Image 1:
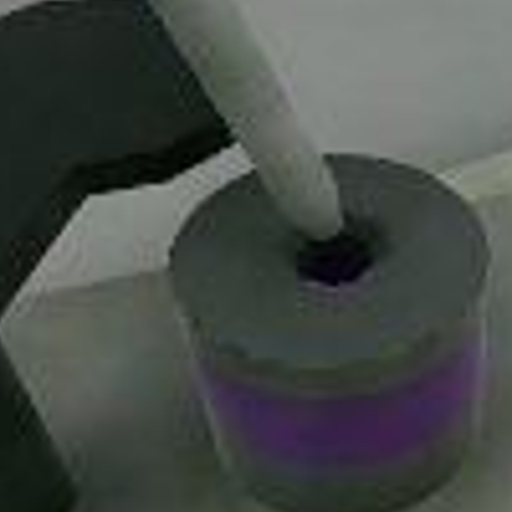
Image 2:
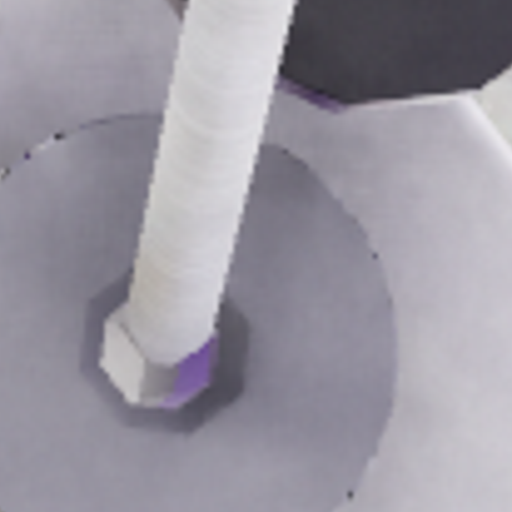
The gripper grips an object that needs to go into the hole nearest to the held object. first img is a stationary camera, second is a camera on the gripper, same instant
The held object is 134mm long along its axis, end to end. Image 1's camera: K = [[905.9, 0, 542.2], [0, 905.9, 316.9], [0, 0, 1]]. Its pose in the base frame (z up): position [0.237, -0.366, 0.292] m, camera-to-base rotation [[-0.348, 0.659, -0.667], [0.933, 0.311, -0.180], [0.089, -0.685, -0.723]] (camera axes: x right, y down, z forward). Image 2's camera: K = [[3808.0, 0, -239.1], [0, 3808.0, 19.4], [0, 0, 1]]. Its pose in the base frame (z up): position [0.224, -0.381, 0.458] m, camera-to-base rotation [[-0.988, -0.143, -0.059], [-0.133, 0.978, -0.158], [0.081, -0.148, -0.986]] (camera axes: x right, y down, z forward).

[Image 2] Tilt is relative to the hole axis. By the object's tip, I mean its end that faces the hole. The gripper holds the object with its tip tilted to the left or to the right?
The tip is tilted to the right.
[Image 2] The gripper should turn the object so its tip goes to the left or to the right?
So the tip goes to the left.
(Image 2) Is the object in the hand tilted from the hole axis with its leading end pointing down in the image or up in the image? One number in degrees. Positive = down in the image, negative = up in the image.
20
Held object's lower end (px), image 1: [329, 231]
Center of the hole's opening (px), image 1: [333, 246]
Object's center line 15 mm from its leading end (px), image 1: [243, 86]
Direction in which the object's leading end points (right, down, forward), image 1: [0.27, 0.66, 0.70]
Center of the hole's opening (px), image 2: [165, 348]
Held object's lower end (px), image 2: [163, 345]
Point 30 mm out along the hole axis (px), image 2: [274, 310]
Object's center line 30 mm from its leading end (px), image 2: [216, 108]
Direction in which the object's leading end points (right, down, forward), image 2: [0.00, 0.48, 0.88]
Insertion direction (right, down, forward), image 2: [-0.08, 0.15, 0.99]
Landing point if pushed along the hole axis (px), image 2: [156, 347]
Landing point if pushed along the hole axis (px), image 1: [331, 250]
